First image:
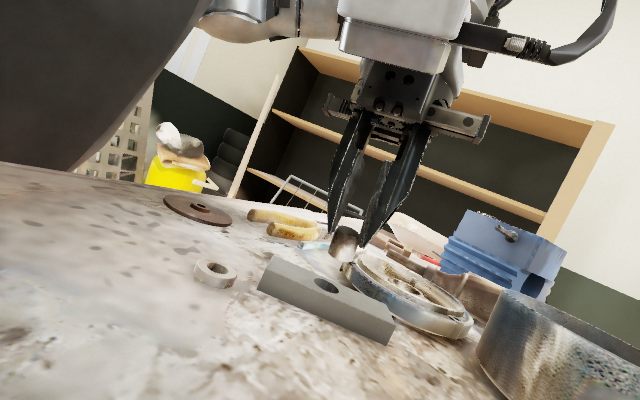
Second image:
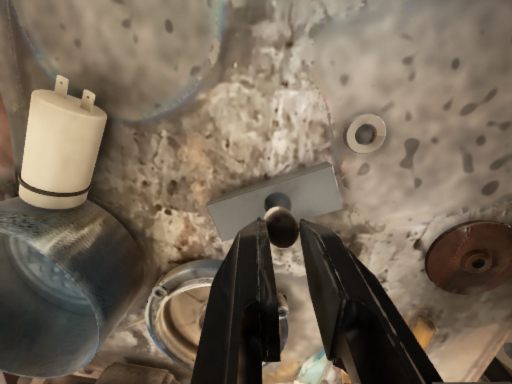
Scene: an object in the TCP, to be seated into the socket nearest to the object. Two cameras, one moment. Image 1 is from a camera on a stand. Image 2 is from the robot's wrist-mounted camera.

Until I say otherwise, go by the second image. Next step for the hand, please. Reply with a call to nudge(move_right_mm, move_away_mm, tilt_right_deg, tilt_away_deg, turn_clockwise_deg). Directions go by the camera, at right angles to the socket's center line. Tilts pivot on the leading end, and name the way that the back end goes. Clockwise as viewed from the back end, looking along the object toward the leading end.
nudge(-0.2, -0.8, -4, 10, 0)
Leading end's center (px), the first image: (340, 255)
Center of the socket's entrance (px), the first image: (326, 285)
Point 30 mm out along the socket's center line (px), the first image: (346, 242)
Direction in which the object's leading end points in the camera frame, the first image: [-0.29, 0.93, 0.24]
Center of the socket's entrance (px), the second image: (277, 205)
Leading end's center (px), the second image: (278, 222)
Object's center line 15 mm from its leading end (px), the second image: (281, 230)
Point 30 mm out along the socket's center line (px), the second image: (278, 228)
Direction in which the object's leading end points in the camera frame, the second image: [0.02, -0.14, 0.99]
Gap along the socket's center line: 21 mm
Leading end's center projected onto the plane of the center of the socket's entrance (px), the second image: (278, 207)
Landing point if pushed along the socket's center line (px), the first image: (326, 285)

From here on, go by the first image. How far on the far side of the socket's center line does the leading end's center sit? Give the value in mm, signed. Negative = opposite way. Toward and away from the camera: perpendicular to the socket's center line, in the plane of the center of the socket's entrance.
1

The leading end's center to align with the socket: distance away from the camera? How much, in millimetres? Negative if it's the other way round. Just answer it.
-1
